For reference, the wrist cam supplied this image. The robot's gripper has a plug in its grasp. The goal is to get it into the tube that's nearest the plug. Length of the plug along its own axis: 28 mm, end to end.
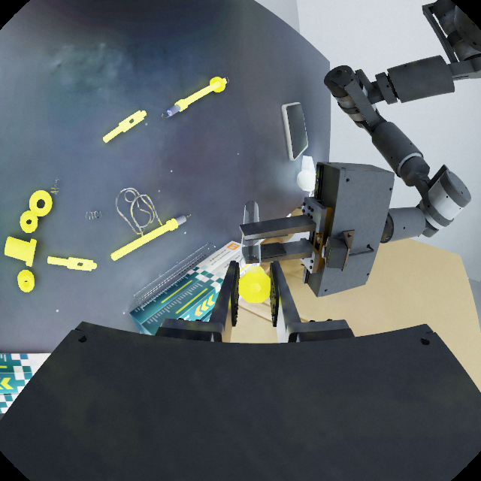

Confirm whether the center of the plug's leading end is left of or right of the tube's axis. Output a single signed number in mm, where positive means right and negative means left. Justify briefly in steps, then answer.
Leading end at (255, 274), tube at (250, 264)
Gap along the axis ≈ 14.7 mm
Pushed straight in, it lands at (254, 263)
Its miss has a component of 4.7 px right
Scale that way ≈ 1.14 px/mm
Offset = 4.7 / 1.14 = 4.1 mm
Answer: +4.1

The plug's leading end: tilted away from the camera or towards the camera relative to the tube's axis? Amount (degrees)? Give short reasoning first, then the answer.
Leading end at (255, 274)
20 mm back along its center line: (255, 283)
If it were straight, that would be at (255, 290)
The difference has a component of 6.0 px towards the camera
At about 1.01 px/mm, that's 6.0 / 1.01 = 5.9 mm
Its rear end leans asin(5.9 / 20) = 17° that way, so its leading end points away from the camera
Answer: 17° away

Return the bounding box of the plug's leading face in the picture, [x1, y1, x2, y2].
[245, 265, 264, 283]

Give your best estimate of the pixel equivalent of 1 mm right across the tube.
1.1

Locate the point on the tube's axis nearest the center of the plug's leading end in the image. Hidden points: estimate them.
(249, 274)
